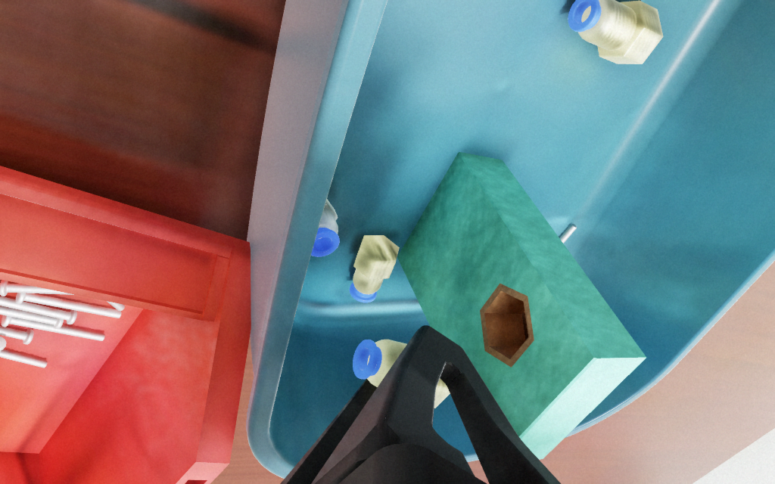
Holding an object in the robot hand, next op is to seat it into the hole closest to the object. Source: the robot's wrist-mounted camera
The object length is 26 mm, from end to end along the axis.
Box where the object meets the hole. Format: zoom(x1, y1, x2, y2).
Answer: zoom(270, 174, 580, 484)
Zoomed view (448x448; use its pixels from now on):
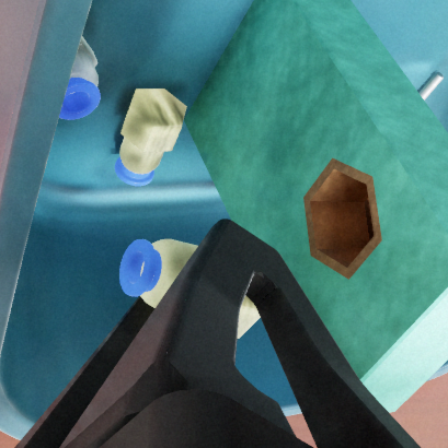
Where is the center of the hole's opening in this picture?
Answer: [340, 217]
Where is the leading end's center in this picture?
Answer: [242, 291]
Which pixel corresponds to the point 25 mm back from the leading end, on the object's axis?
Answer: [137, 267]
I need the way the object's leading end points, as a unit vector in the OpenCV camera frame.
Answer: [0.81, 0.28, 0.51]
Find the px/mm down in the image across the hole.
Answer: 4.9
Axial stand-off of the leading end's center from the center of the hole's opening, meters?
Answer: 0.0195 m
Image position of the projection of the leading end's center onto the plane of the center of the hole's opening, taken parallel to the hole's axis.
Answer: [318, 288]
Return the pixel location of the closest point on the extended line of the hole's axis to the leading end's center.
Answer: [264, 216]
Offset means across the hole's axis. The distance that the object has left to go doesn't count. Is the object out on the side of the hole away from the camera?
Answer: Yes
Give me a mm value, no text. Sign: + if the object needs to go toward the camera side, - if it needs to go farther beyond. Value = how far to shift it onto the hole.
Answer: 7.7
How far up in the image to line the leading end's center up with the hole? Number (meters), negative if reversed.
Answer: +0.0145
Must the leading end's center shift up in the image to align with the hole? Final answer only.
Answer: yes
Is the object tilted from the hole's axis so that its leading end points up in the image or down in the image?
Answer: down
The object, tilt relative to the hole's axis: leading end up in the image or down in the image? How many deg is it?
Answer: down, 11°
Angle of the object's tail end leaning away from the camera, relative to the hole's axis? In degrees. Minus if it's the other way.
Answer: -3
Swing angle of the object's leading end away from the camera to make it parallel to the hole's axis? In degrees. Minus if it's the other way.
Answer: -3
